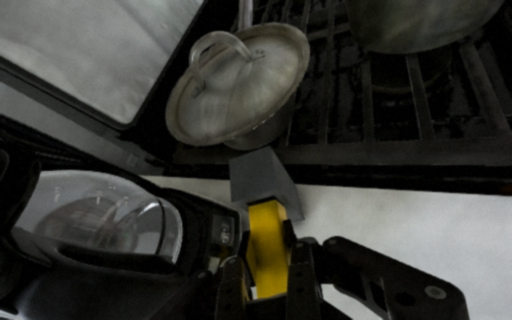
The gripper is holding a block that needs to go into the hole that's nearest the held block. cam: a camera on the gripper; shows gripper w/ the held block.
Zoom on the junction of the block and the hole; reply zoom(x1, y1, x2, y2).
zoom(200, 150, 370, 320)
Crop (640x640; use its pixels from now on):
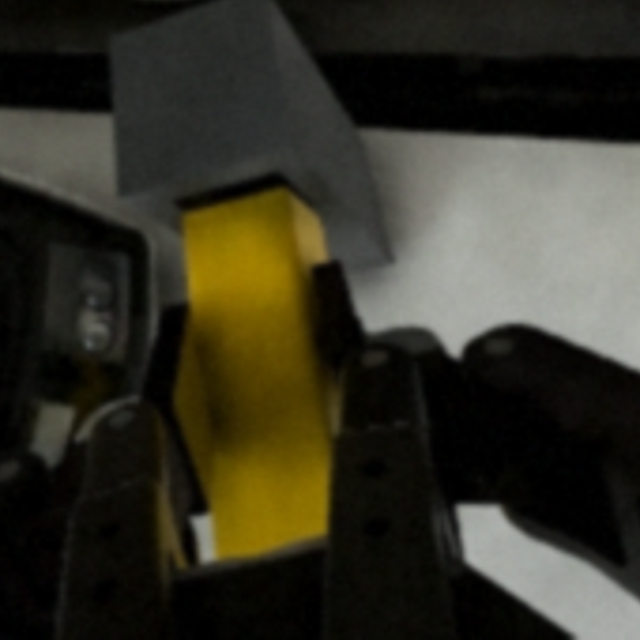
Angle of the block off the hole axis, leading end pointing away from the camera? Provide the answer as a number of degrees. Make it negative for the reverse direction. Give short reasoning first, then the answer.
If it were straight, the block would be seen about 70° from end-on
It's seen about 70° from end-on
Its tail end leans 70 - 70 = 0°
Answer: 0
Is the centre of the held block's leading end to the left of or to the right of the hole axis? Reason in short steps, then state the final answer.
Leading end at [252, 215], hole at [244, 204]
Gap along the axis ≈ 2.4 mm
Pushed straight in, it lands at [251, 206]
Its miss has a component of 6.2 px to the right
Scale that way ≈ 4.08 px/mm
Offset = 6.2 / 4.08 = 1.5 mm
Answer: right
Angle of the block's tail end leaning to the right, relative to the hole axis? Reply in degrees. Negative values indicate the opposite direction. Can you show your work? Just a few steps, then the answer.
Leading end at [252, 215]
50 mm back along its center line: [288, 446]
If it were straight, that would be at [288, 446]
The difference has a component of 0.2 px to the right
At about 4.83 px/mm, that's 0.2 / 4.83 = 0.0 mm
Its tail end leans asin(0.0 / 50) = 0° that way
Answer: 0
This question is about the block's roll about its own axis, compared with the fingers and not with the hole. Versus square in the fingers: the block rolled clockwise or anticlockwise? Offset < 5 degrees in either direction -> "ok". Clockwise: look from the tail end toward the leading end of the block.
anticlockwise
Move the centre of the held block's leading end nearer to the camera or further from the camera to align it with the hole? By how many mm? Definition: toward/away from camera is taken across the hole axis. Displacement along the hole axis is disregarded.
Can't tell exactly from this view: probably between 8.0 mm nearer and 3.0 mm further. I'd look again from closer, or from another side.
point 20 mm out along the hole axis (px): [257, 287]
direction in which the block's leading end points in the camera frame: [-0.12, -0.83, 0.55]
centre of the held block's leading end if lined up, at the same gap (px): [246, 213]
